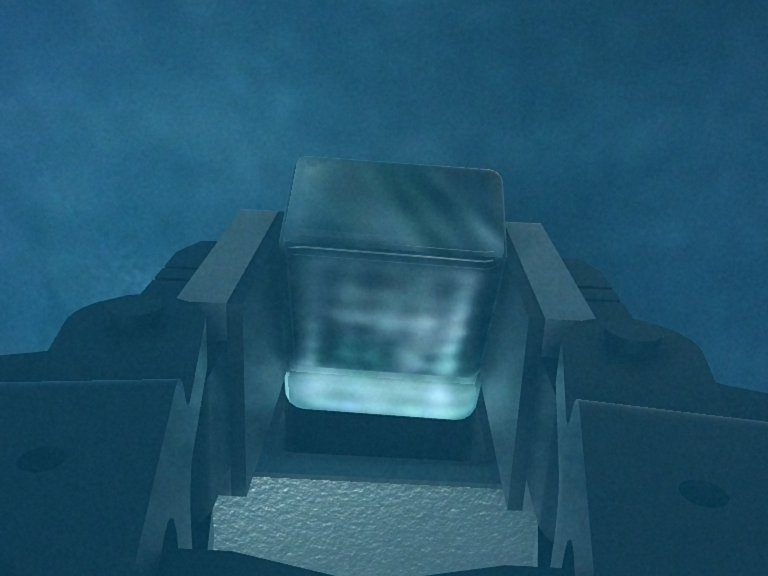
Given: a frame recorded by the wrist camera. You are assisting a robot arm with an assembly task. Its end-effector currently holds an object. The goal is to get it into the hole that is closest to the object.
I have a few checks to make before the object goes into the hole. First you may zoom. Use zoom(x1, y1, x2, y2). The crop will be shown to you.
zoom(150, 70, 620, 540)
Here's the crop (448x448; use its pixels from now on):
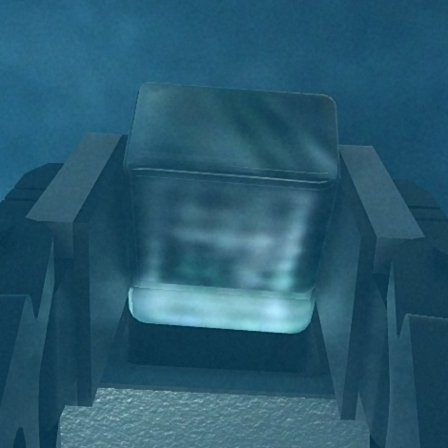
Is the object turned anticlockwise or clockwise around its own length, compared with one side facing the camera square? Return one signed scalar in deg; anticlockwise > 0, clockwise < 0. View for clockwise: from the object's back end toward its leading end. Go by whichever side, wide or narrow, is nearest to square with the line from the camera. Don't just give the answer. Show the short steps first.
Across its leading end, its midline runs from [137, 284] to [305, 296]
Square to the camera, that would run from [137, 283] to [305, 297]
So it's rolled about 1° anticlockwise
Answer: +1
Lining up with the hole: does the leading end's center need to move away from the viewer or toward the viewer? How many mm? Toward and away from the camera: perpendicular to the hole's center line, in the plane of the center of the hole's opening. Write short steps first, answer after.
Leading end at [221, 290], hole at [220, 334]
Gap along the axis ≈ 10.5 mm
Pushed straight in, it lands at [217, 347]
Its miss has a component of 12.9 px toward the viewer
Scale that way ≈ 3.04 px/mm
Offset = 12.9 / 3.04 = 4.2 mm
Answer: 4.2 mm away
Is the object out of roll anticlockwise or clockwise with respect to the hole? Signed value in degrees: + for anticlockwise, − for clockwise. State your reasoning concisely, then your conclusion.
Across its leading end, its midline runs from [137, 284] to [305, 296]
Matched to the hole, that would run from [136, 286] to [305, 294]
So it's rolled about 2° clockwise
Answer: -2
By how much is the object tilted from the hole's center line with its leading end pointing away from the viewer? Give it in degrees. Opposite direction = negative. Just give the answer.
+29
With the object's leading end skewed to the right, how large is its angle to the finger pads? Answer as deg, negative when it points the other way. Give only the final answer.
-1
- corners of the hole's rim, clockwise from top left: [131, 300], [308, 310], [323, 374], [116, 363]
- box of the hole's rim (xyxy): [116, 300, 323, 374]
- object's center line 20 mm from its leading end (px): [228, 208]
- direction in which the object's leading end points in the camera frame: [-0.05, 0.65, 0.76]
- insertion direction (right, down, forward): [-0.06, 0.93, 0.35]
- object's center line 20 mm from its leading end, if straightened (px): [229, 171]
